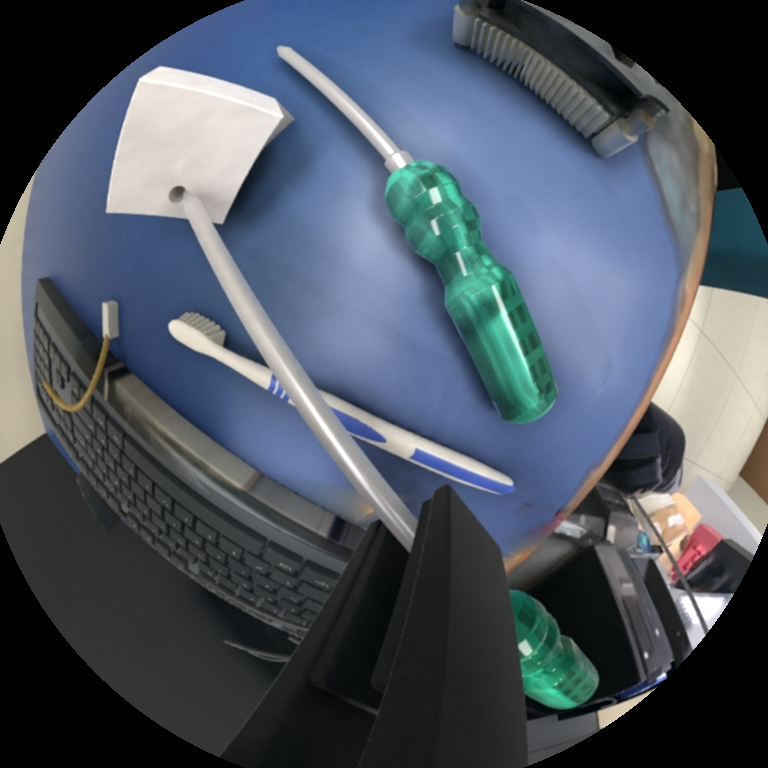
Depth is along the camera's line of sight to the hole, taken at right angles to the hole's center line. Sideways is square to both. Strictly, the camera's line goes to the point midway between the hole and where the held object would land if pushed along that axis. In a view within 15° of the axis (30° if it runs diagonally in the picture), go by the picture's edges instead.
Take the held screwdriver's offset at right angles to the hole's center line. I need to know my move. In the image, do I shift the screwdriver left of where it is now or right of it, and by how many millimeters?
Left of it, 3.0 mm
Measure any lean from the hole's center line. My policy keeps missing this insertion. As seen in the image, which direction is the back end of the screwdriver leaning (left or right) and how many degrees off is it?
Right, 18 degrees
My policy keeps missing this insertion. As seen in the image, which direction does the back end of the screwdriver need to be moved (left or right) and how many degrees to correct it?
Left, 18 degrees
